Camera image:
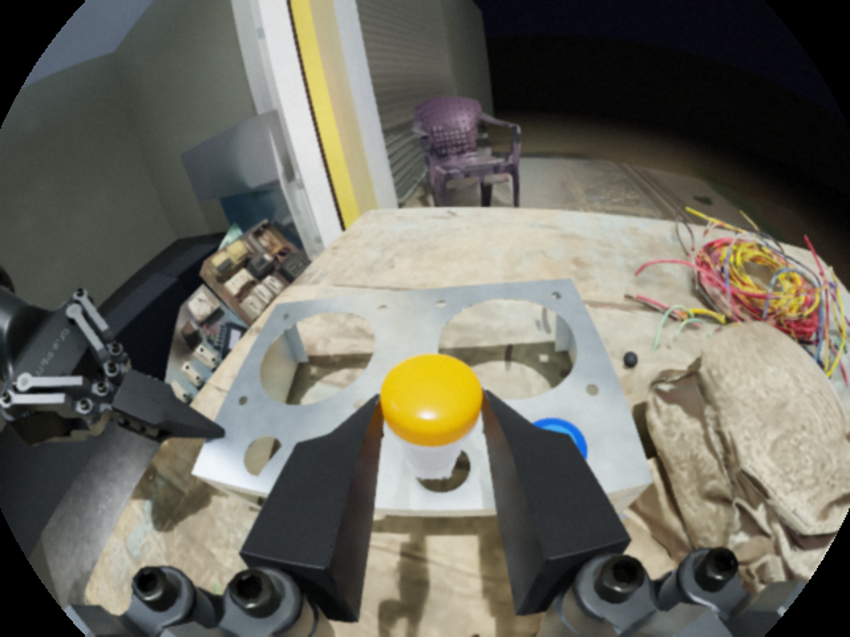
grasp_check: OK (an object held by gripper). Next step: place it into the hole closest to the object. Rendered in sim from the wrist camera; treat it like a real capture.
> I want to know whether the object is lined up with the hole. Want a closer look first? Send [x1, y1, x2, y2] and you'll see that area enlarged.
[350, 360, 530, 540]
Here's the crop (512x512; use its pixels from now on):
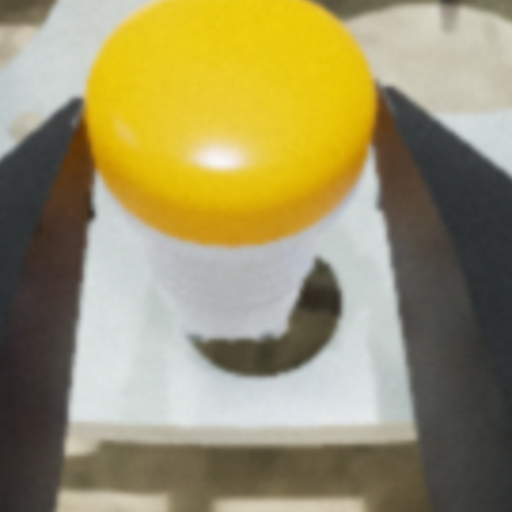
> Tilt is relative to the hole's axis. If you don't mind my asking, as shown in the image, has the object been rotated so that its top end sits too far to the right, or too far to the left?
Its top end sits 8° too far to the right.
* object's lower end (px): x=230, y=306
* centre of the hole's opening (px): x=261, y=304
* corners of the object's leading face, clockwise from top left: x=178, y=270, x=280, y=268, x=285, y=343, x=177, y=344
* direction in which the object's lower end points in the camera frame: [0.02, 0.79, 0.61]
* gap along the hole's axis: 2.2 mm
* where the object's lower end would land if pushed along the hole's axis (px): x=232, y=312
